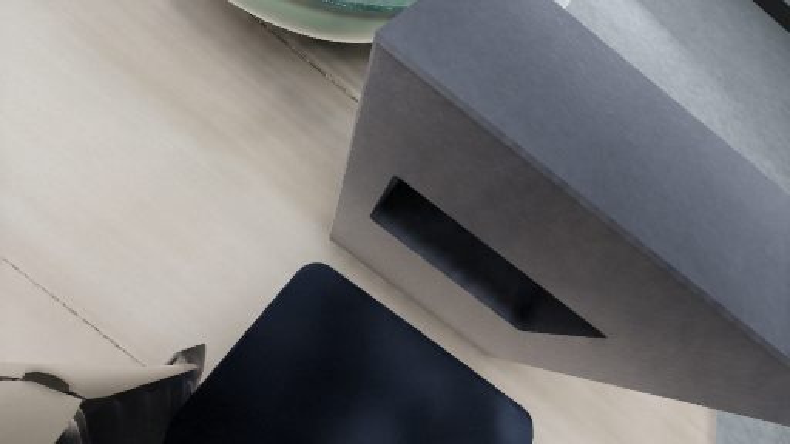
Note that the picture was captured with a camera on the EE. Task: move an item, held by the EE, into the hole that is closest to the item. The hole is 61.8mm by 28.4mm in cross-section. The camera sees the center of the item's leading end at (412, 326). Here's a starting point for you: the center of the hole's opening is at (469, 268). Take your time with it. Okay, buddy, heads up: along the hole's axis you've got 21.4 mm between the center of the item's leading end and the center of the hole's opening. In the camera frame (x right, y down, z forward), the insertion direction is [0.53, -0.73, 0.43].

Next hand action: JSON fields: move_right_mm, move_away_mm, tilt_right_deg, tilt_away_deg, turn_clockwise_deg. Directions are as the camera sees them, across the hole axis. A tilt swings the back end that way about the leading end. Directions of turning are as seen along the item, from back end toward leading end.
{"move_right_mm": 5.7, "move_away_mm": 0.8, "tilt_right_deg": 2, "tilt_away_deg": -8, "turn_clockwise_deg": -4}

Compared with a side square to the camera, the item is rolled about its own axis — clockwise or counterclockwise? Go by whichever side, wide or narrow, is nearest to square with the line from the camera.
clockwise
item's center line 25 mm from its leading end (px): (349, 431)
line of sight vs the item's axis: 89°
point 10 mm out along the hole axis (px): (453, 299)
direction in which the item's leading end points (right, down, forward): [0.56, -0.78, 0.29]
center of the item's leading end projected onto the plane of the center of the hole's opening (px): (451, 256)
